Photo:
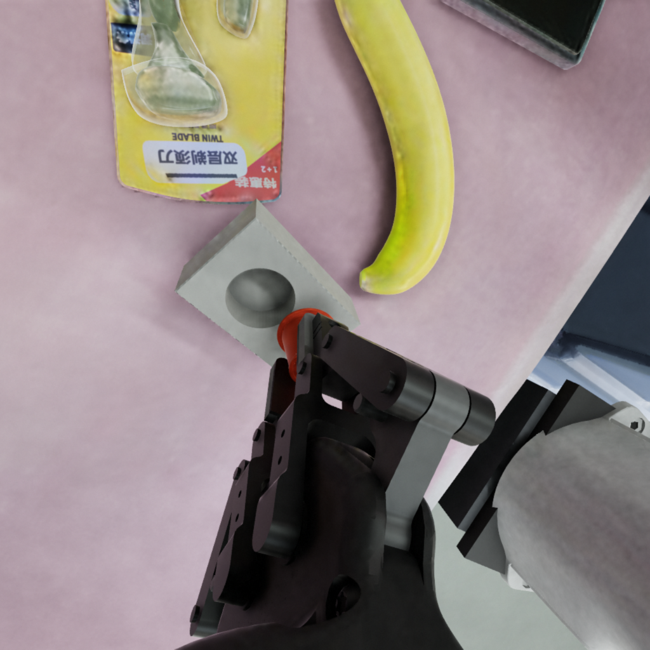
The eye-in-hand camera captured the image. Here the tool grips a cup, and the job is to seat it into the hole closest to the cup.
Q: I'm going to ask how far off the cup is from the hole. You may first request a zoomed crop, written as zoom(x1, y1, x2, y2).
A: zoom(190, 180, 420, 410)
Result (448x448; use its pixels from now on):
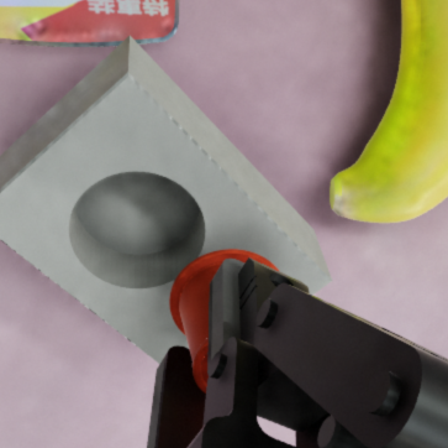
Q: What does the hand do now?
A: Shift the cup 22.0 mm left and 17.3 mm to the near side. Then push it straight in.
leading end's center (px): (228,298)
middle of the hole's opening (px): (137,232)
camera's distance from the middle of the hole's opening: 20.2 cm
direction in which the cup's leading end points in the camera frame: [-0.12, -0.55, 0.82]
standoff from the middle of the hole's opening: 7.7 mm
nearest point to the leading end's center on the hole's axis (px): (137,248)
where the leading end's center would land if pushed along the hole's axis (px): (226,282)
